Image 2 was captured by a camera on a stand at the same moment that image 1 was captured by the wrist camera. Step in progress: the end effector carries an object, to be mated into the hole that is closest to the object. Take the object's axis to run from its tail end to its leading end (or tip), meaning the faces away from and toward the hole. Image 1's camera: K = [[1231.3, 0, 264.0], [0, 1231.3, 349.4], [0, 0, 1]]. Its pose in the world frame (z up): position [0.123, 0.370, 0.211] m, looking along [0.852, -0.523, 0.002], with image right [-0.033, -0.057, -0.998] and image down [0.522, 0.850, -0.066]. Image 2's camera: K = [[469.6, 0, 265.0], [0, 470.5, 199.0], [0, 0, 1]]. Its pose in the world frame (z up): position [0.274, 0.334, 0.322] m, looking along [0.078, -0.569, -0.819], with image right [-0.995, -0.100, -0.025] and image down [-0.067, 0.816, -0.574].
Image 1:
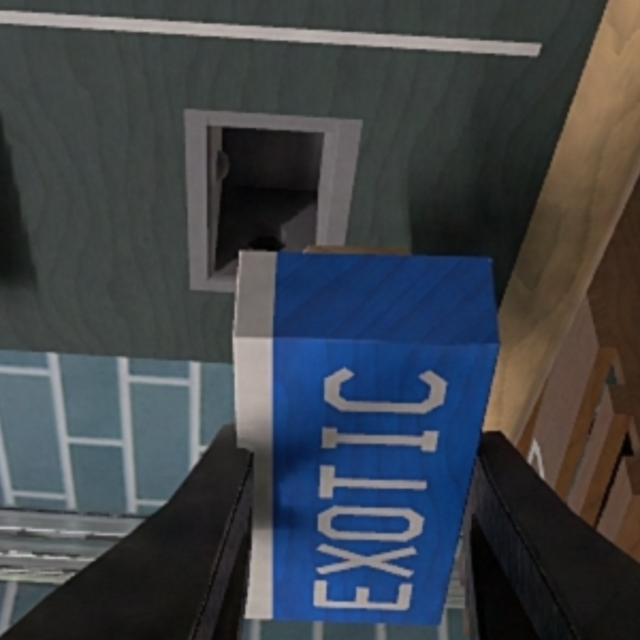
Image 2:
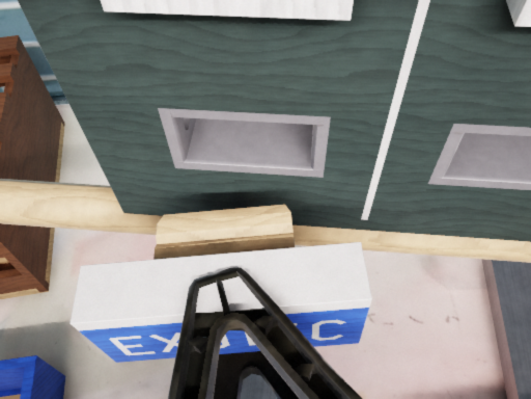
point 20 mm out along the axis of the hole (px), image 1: (261, 308)

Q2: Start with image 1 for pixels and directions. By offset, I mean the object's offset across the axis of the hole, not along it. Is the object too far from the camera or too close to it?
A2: Too far from the camera, by 5.0 mm.

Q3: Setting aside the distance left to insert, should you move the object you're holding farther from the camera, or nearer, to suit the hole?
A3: Nearer

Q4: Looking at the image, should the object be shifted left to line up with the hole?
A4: Yes

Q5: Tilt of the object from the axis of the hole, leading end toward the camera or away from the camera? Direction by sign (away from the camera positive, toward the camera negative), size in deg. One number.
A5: 9
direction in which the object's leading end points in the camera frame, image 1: [0.04, -0.76, 0.65]
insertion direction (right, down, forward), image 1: [0.05, -0.85, 0.52]
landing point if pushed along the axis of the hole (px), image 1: (352, 233)
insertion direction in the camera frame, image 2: [0.10, -0.82, 0.56]
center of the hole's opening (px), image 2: (245, 144)
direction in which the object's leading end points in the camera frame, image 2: [-0.06, -0.82, 0.57]
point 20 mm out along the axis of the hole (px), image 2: (237, 197)

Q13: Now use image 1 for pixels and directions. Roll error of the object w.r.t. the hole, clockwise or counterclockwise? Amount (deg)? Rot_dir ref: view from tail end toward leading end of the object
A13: counterclockwise, 3°

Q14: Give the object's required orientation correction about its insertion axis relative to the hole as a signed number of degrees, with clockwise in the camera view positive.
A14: 3°
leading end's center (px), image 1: (351, 324)
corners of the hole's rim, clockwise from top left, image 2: (173, 117), (315, 125), (312, 169), (184, 161)
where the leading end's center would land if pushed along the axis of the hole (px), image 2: (235, 173)
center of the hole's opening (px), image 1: (267, 212)
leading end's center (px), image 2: (227, 222)
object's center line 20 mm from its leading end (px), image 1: (351, 418)
